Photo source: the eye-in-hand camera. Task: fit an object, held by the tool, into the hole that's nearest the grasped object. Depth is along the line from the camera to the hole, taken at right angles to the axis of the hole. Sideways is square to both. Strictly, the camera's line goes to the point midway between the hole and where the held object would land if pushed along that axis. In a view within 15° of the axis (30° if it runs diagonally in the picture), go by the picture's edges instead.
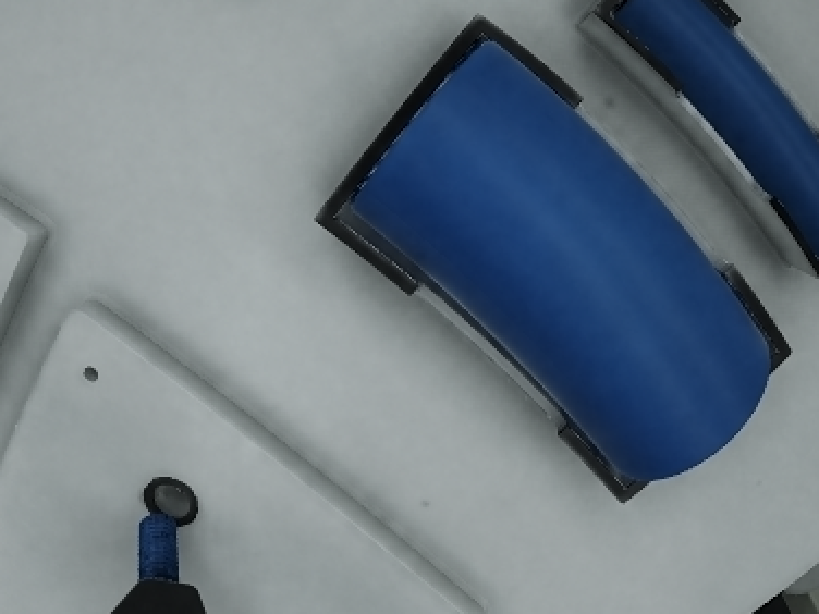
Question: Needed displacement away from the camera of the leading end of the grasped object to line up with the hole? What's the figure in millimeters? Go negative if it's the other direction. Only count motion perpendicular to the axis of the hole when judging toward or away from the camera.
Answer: -4.4

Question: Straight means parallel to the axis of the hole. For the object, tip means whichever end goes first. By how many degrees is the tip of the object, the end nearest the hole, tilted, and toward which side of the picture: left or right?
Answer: 26° to the left

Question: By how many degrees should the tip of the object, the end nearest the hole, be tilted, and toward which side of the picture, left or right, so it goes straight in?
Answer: 26° to the right
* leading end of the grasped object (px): (157, 524)
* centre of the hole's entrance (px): (170, 502)
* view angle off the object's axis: 50°
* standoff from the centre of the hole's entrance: 3.3 mm
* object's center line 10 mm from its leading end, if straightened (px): (137, 551)
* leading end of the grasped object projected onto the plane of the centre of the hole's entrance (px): (164, 516)
